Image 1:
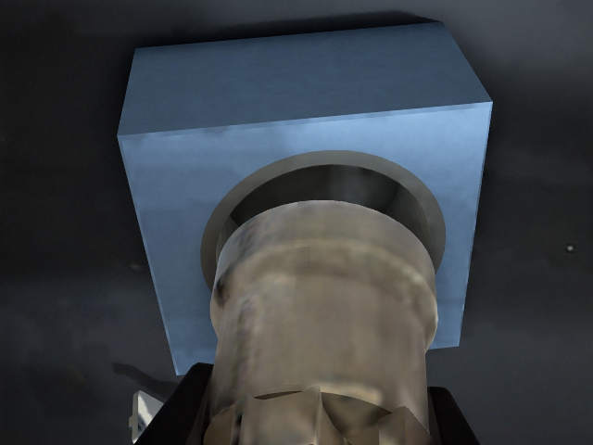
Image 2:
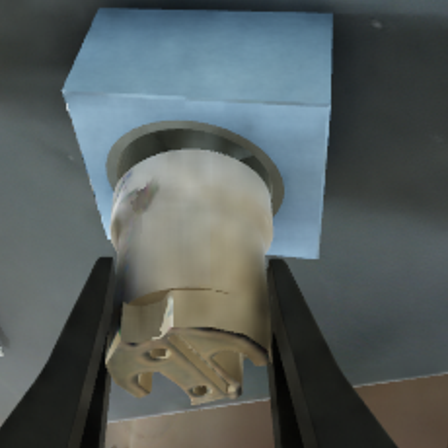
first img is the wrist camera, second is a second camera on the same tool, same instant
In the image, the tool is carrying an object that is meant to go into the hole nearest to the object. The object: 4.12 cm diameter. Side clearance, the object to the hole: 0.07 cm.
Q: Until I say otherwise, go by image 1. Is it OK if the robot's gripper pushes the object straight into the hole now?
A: No. Tilt the object's tail end 10° right and 2° toward the camera, pivoting on its leading end. Move the object 0.7 mm right. Then push it straight in.
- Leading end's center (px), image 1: [325, 280]
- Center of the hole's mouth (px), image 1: [324, 255]
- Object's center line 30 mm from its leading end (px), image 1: [316, 420]
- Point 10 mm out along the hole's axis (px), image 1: [330, 291]
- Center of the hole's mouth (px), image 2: [193, 184]
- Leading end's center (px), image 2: [191, 203]
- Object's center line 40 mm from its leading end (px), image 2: [191, 349]
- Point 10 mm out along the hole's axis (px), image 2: [186, 215]
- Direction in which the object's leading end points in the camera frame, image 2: [0.02, -0.65, 0.76]
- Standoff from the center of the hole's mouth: 6.6 mm
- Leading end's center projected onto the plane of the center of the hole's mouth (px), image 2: [195, 183]
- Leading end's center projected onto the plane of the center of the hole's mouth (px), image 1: [321, 257]

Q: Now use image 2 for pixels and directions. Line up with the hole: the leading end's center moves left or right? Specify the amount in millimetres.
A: Left, 0.6 mm
